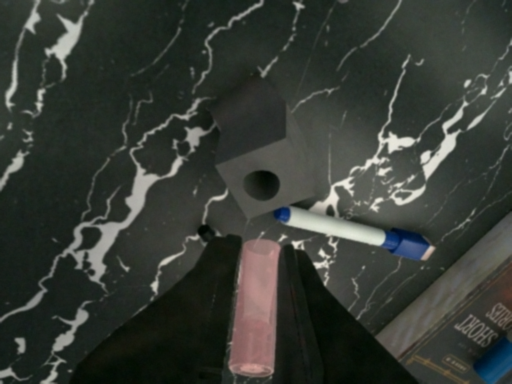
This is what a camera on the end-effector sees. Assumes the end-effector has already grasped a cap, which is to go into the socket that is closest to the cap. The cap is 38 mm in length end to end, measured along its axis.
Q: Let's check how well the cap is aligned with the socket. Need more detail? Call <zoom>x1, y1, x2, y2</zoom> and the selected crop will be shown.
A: <zoom>100, 110, 360, 370</zoom>
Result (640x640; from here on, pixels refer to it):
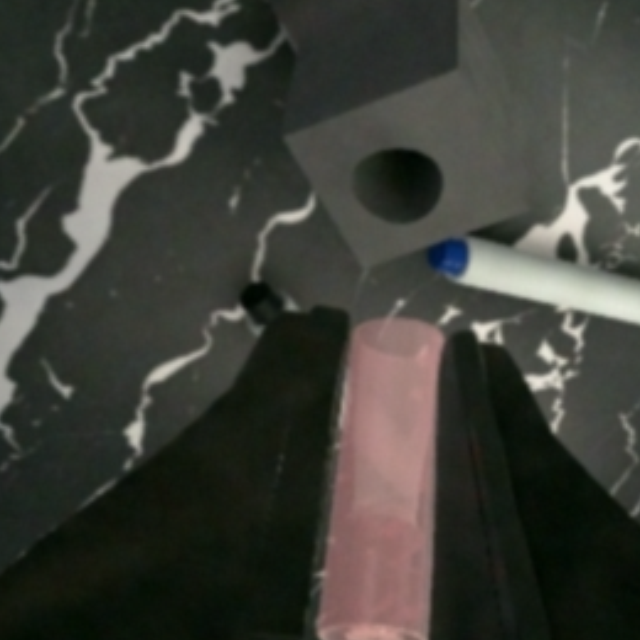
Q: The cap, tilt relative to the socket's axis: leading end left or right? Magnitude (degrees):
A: right, 1°
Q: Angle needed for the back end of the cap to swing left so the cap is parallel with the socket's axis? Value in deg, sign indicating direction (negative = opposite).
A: -1
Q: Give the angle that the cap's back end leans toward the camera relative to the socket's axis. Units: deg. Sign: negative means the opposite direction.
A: -22
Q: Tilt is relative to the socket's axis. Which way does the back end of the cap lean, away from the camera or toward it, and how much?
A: Away from the camera, 22 degrees.
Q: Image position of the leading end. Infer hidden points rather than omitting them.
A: (399, 338)
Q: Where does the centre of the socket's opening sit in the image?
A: (397, 185)
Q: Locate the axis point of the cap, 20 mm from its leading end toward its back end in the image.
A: (386, 486)
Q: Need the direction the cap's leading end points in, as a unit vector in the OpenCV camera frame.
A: [0.08, -0.84, 0.54]
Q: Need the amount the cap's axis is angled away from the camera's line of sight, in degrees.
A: 63°
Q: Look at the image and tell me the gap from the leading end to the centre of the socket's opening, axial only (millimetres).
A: 33.5 mm
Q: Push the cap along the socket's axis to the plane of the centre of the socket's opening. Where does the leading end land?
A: (409, 187)
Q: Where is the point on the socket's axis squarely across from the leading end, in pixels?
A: (386, 336)
